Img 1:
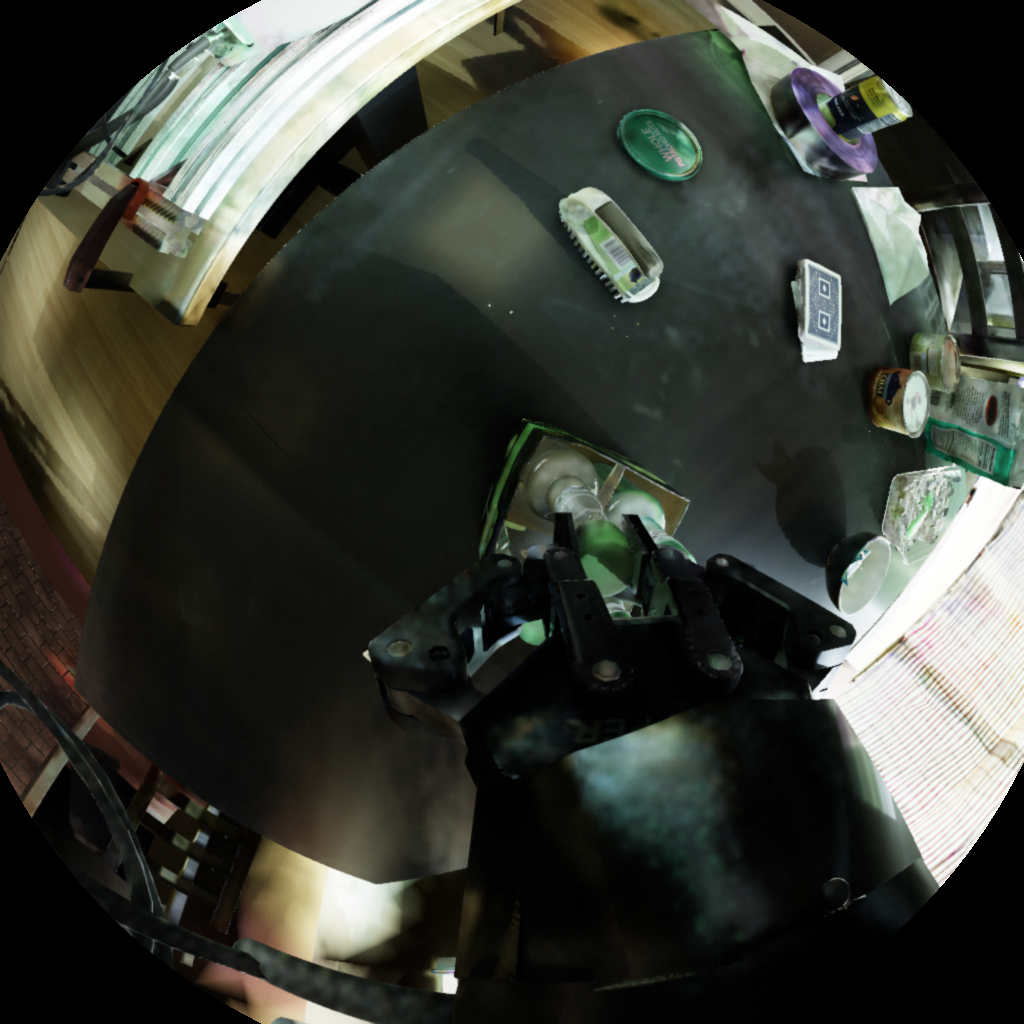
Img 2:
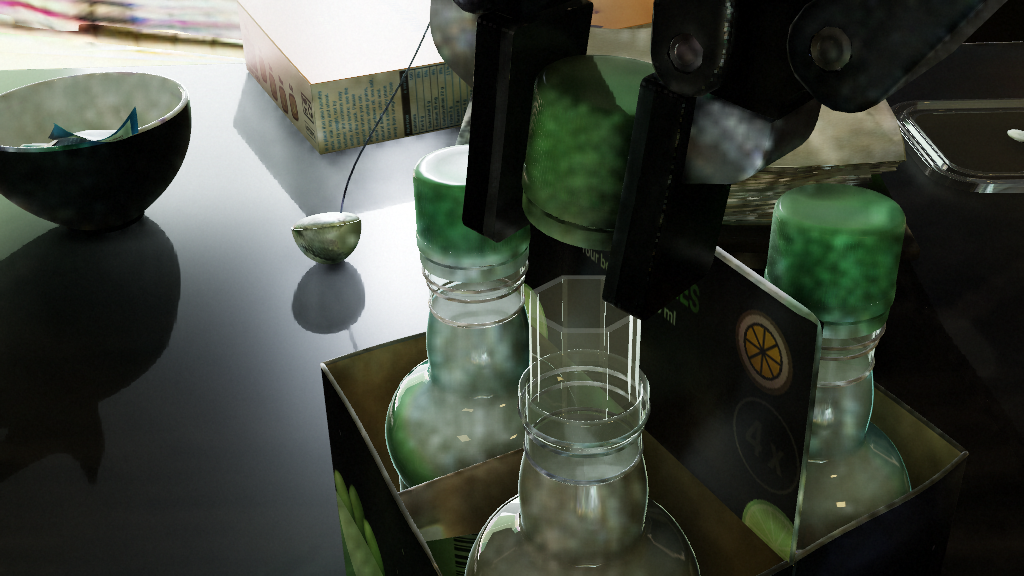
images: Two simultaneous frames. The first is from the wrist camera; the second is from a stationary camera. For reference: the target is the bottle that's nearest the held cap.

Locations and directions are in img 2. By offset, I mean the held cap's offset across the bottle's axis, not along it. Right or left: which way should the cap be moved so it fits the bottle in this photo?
left

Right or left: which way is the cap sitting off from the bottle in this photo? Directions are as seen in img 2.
right

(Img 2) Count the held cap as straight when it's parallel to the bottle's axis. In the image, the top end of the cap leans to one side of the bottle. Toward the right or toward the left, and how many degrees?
Toward the right, 7°

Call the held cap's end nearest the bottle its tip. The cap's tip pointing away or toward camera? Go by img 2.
away

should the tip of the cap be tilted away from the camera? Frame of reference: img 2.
no
